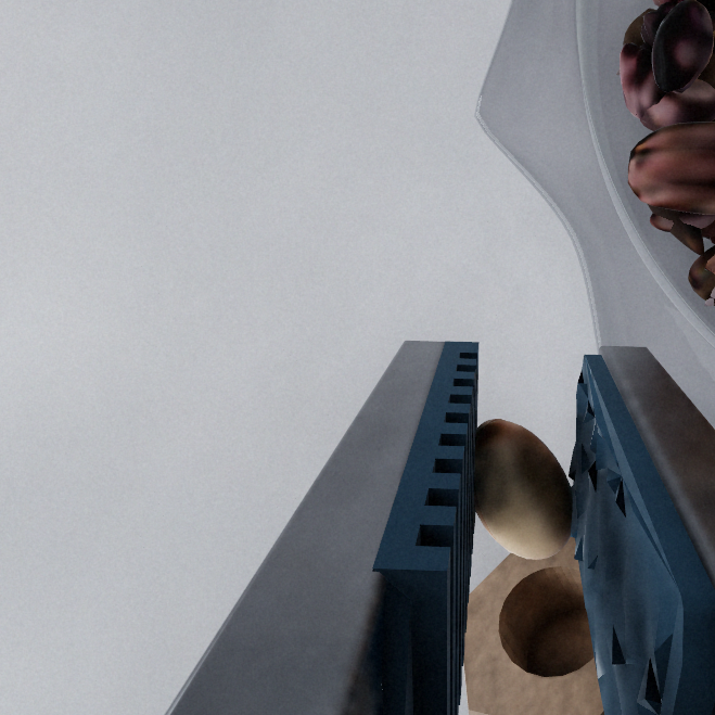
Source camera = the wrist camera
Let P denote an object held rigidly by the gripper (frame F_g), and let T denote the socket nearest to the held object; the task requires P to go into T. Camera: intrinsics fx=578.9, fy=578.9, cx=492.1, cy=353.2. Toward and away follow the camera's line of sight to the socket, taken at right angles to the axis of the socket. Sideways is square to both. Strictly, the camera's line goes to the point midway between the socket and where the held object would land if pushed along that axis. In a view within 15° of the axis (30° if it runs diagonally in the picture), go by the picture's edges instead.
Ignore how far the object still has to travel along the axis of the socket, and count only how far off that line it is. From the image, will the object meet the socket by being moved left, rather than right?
Yes
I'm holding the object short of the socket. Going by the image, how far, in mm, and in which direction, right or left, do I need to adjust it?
4.2 mm, left
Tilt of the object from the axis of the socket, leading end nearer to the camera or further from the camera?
nearer
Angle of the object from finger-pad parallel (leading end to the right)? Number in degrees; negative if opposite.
23
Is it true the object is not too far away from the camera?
Yes
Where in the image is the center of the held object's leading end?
(545, 547)
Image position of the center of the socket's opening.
(551, 618)
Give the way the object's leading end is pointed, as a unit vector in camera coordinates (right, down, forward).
[0.37, 0.85, 0.37]
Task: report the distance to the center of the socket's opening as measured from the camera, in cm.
9.5 cm
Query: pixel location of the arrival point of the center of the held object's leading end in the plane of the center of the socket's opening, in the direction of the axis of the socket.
(582, 615)
